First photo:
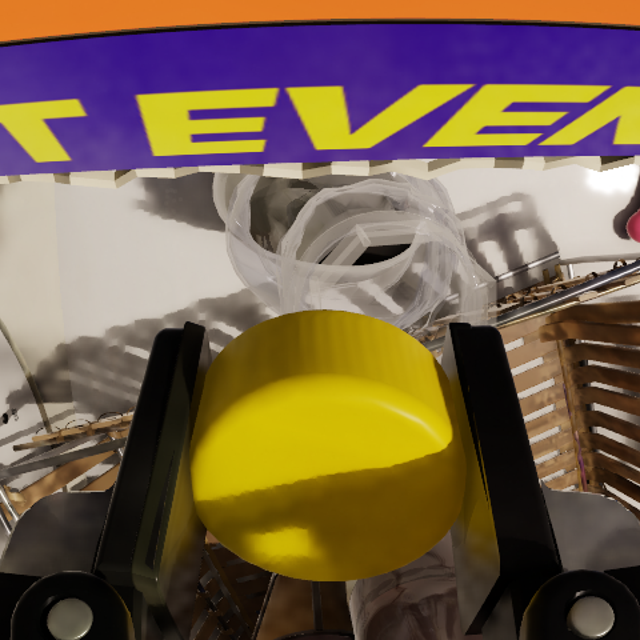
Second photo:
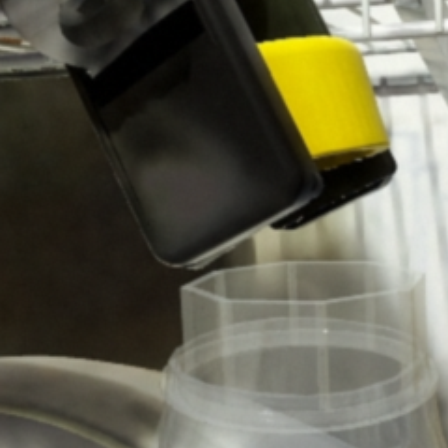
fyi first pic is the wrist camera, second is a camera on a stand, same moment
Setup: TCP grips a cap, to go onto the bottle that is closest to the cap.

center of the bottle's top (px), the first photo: (407, 326)
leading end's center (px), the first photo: (327, 418)
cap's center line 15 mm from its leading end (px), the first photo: (327, 495)
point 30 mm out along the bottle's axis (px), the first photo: (452, 407)
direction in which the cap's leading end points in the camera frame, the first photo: [0.03, -0.38, 0.92]
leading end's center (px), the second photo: (265, 180)
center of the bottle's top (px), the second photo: (304, 279)
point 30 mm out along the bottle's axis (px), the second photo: (293, 33)
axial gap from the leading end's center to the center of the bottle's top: 0.0114 m
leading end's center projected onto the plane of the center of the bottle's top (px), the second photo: (268, 261)
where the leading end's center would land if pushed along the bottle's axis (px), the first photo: (323, 387)

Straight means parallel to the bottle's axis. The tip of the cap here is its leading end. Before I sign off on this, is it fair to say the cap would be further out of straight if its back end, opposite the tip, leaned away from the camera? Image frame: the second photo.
Yes

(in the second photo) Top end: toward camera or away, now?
away

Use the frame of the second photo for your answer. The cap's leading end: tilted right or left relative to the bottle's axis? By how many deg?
right, 12°

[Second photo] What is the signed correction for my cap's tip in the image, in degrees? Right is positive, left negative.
-12°

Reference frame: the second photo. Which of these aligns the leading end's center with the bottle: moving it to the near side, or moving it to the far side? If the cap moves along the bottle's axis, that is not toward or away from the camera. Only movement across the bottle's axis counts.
near side

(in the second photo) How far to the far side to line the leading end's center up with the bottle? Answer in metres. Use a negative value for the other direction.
-0.0152
